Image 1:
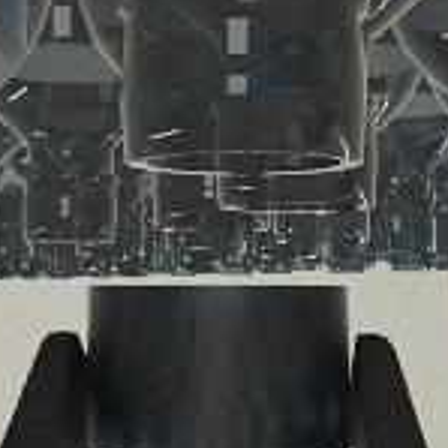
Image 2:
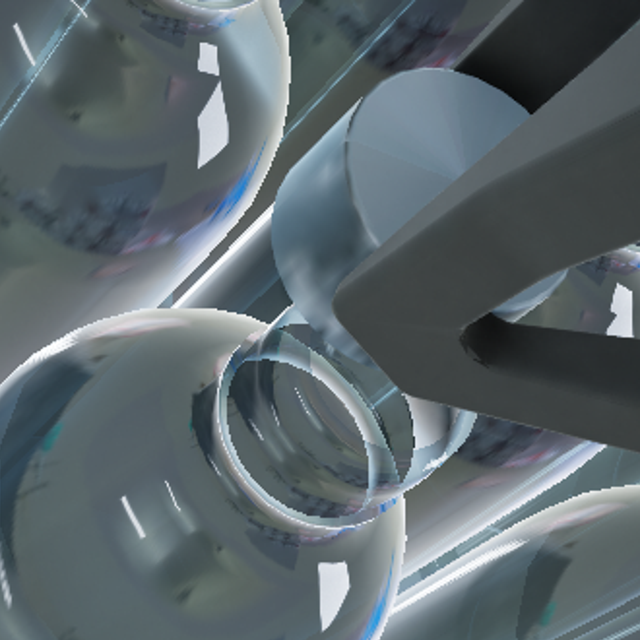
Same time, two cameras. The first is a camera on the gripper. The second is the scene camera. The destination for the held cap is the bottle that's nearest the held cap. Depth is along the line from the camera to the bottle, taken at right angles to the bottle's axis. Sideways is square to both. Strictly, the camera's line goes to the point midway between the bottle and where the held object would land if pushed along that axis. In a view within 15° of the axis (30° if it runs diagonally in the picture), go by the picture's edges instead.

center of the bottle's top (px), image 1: (243, 163)
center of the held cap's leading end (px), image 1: (217, 285)
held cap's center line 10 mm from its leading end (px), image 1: (217, 381)
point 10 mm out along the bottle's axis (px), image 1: (244, 262)
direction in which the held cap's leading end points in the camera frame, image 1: [0.00, -0.98, 0.21]
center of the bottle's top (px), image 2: (387, 368)
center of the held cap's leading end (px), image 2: (385, 256)
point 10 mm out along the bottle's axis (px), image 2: (432, 333)
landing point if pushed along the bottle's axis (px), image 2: (332, 303)
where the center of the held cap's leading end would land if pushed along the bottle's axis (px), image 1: (216, 172)
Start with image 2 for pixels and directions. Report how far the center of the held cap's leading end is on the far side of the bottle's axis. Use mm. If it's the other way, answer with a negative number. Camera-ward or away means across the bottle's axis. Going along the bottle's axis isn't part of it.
-0.1
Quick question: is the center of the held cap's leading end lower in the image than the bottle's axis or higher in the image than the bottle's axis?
higher
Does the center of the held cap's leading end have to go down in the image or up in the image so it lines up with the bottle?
down
